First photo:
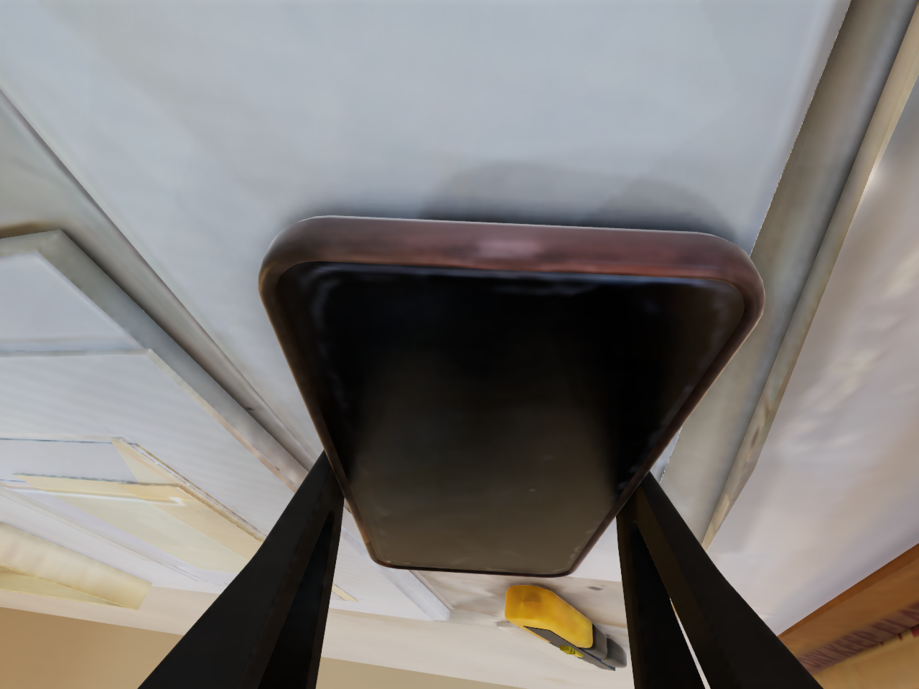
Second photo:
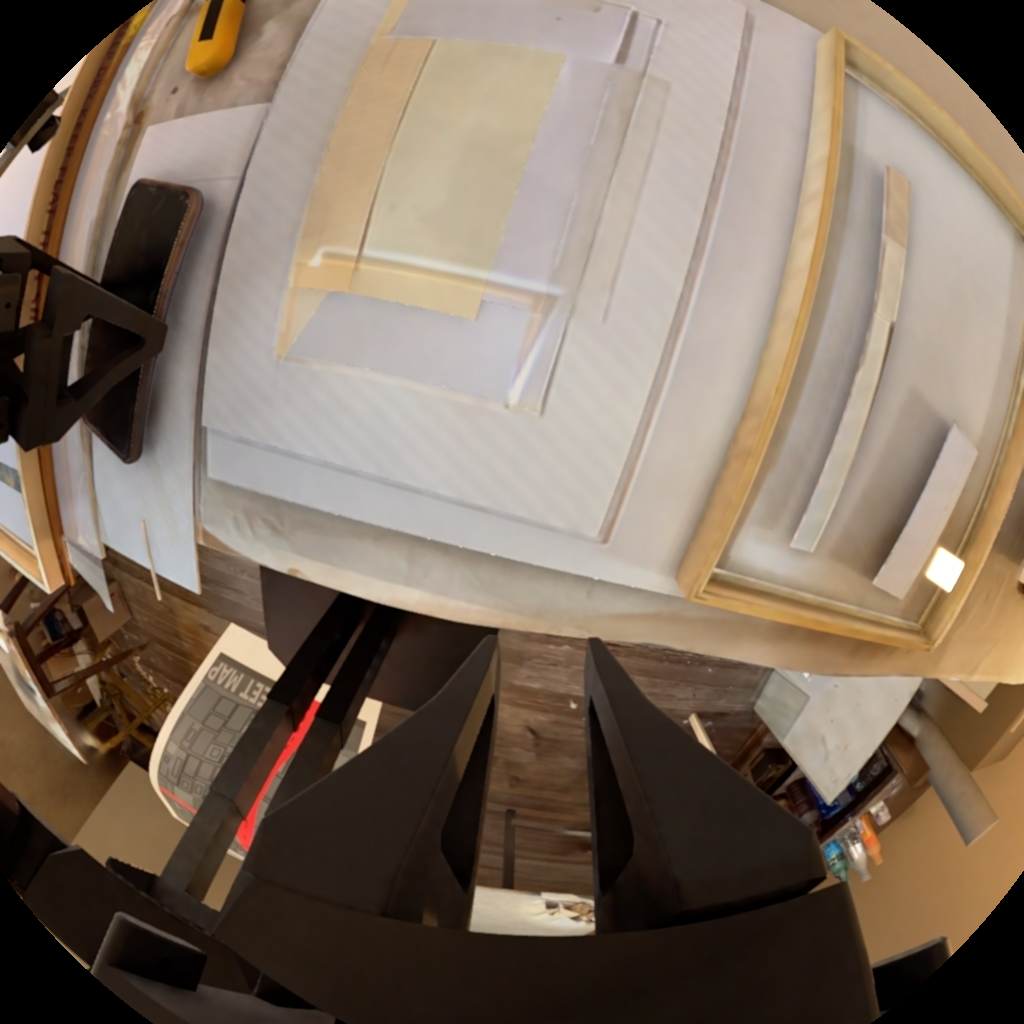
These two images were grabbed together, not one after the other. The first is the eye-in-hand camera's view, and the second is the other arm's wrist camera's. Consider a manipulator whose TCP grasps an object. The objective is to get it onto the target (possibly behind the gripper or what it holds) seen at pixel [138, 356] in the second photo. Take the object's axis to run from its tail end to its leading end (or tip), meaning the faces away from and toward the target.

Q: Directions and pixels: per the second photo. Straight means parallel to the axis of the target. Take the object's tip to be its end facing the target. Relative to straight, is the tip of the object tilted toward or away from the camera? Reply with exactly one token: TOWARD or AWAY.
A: TOWARD

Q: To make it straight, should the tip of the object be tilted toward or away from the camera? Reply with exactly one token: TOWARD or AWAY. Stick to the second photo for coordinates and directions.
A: AWAY

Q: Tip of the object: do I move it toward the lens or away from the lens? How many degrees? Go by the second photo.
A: Away from the lens, 5°

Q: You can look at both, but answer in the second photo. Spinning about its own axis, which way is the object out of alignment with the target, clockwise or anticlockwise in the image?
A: It's out clockwise.

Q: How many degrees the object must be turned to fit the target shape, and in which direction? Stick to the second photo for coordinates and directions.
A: 11° counterclockwise

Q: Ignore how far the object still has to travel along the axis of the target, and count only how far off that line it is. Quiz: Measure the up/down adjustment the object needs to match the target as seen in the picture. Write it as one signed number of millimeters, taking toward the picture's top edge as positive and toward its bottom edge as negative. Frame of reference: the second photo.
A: -22 mm

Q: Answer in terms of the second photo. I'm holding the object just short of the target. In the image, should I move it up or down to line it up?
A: down

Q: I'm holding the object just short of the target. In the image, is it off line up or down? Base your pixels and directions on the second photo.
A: up
